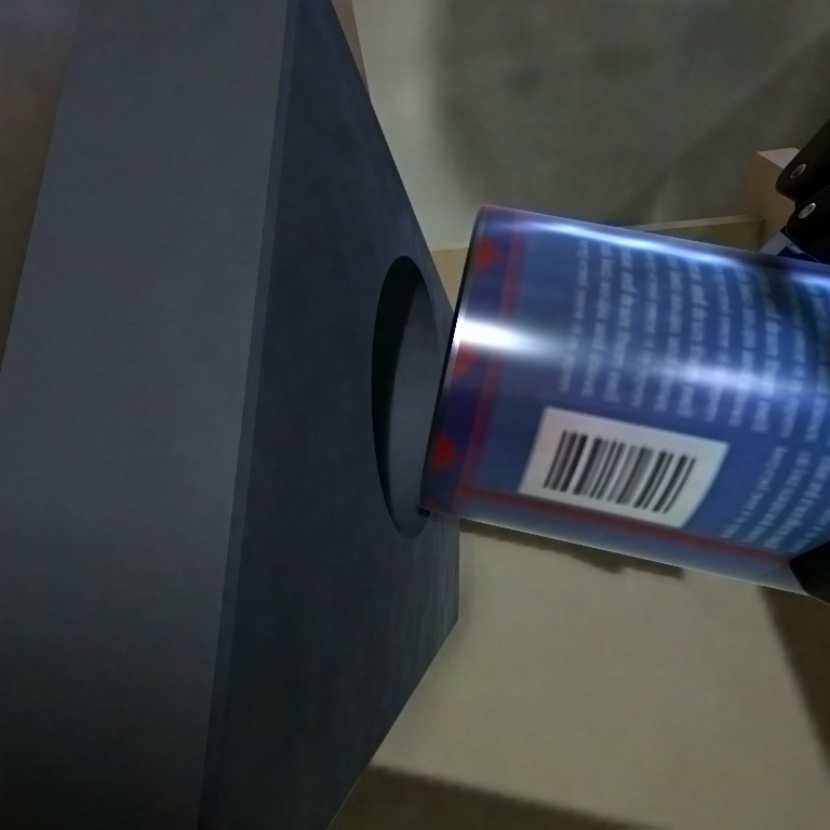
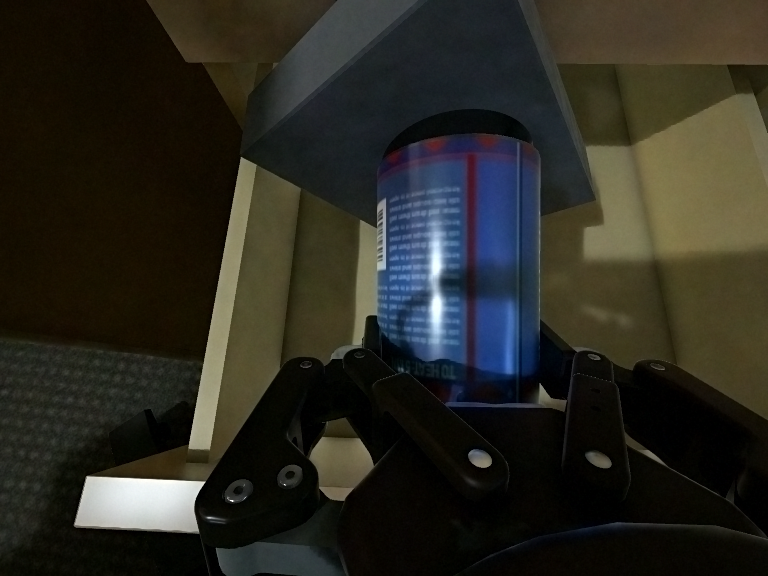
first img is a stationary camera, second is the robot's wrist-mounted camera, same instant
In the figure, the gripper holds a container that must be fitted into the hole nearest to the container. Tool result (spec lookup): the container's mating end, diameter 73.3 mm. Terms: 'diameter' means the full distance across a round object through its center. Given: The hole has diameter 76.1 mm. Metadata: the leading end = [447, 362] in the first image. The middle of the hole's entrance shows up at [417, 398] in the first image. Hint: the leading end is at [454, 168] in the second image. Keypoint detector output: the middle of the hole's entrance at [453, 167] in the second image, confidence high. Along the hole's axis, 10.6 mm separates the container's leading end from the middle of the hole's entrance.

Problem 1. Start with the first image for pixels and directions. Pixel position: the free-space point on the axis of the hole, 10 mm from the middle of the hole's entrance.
[452, 398]
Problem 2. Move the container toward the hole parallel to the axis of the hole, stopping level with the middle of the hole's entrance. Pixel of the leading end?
[406, 364]
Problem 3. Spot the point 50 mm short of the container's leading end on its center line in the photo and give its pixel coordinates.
[648, 402]
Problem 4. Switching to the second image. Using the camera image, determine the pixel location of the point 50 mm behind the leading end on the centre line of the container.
[454, 274]
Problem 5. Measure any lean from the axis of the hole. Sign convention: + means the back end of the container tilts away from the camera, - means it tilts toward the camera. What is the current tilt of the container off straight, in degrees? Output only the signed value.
+16
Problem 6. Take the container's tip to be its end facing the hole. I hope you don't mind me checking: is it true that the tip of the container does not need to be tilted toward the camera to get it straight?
Yes
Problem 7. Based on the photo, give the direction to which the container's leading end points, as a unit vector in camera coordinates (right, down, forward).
[0.00, -1.00, 0.00]
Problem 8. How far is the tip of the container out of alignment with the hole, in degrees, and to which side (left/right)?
4 degrees, right
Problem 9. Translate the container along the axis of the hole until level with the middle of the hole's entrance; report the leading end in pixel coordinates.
[453, 149]
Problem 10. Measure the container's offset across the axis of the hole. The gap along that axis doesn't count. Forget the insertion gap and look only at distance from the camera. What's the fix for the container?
Move it away from the camera.
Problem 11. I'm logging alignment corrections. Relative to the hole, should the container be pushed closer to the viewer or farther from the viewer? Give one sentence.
It should be pushed farther from the viewer.
